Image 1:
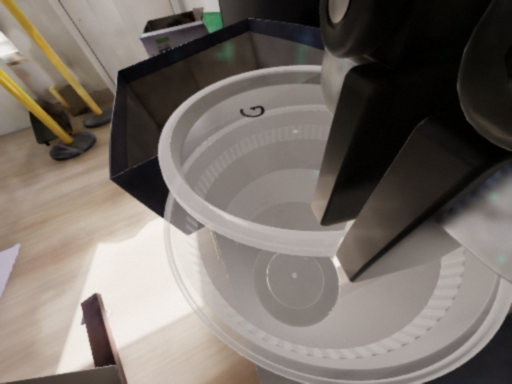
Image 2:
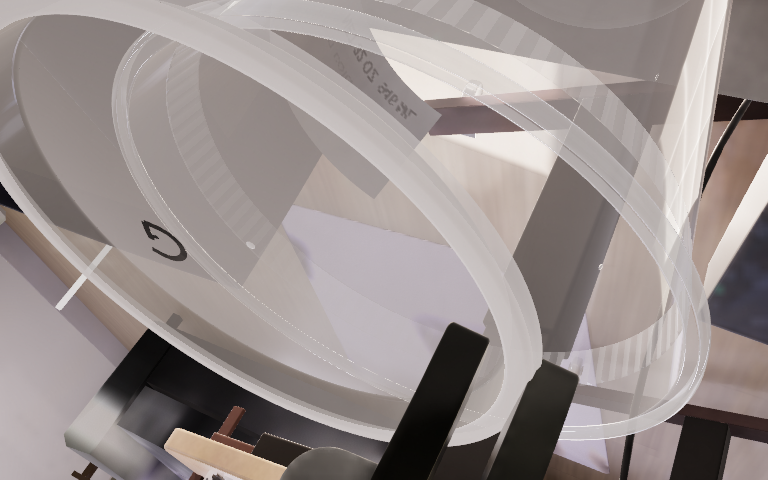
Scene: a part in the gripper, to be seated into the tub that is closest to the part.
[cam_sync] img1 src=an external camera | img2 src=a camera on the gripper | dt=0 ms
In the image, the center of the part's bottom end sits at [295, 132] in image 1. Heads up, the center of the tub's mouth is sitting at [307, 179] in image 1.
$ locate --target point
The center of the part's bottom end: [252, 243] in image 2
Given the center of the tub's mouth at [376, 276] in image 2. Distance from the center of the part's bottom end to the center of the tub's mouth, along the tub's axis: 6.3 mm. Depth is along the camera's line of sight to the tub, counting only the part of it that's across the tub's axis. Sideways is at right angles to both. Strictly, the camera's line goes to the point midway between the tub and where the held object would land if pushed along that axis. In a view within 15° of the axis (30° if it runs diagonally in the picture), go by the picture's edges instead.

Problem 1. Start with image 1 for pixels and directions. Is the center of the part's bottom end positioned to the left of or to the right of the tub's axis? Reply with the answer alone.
Left
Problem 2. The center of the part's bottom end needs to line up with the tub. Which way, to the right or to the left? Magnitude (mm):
Right, 6.5 mm
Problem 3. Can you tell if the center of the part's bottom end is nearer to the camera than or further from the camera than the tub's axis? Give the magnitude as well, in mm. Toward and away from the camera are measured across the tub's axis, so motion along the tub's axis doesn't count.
Further, 22.9 mm
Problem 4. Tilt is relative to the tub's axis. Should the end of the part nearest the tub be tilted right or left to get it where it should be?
right
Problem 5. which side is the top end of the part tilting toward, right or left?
right
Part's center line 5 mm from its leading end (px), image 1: [296, 122]
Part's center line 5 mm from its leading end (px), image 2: [237, 262]
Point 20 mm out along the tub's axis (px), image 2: [324, 362]
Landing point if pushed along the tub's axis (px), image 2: [269, 219]
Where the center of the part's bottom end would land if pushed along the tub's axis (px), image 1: [295, 143]
